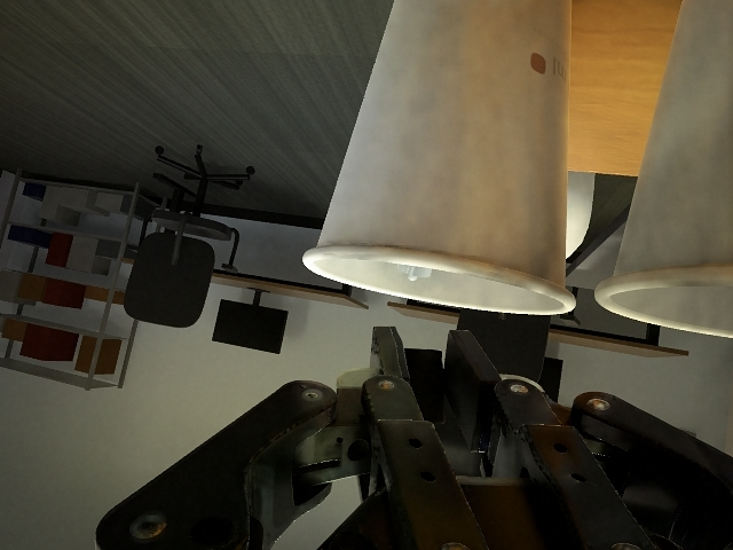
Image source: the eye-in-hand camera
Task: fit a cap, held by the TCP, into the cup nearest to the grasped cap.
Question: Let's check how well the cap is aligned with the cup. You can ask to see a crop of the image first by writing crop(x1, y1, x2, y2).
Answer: crop(140, 110, 580, 550)
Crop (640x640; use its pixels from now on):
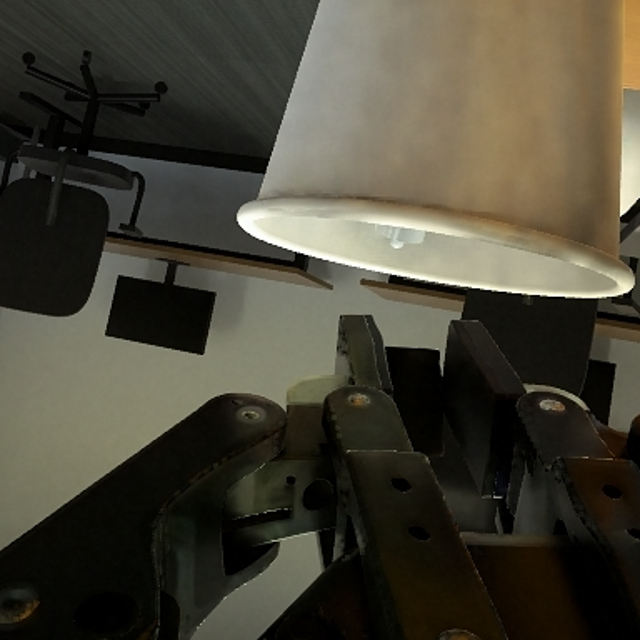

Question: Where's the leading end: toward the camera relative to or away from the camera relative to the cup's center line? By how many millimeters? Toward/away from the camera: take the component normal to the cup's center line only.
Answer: Can't tell exactly from this view: somewhere between 2.0 mm toward and 12.0 mm away. A closer look or another angle would help.

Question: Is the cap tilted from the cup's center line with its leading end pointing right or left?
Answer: Left

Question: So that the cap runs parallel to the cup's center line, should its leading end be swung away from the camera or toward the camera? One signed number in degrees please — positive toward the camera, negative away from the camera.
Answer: 1.1

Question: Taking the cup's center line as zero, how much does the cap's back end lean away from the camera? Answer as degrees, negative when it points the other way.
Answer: -1.1

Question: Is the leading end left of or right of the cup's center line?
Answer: Left

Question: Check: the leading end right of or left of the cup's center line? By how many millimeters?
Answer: Left, 1.6 mm
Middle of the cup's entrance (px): [427, 261]
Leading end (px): [405, 347]
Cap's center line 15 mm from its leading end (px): [403, 414]
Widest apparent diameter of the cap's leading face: 68 px
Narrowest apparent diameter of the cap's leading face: 2 px
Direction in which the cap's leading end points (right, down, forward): [0.05, -0.99, 0.16]
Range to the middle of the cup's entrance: 17.6 cm
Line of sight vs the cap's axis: 88.5°
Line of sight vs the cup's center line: 83.0°
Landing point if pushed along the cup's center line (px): [420, 261]
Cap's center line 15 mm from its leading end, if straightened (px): [394, 413]
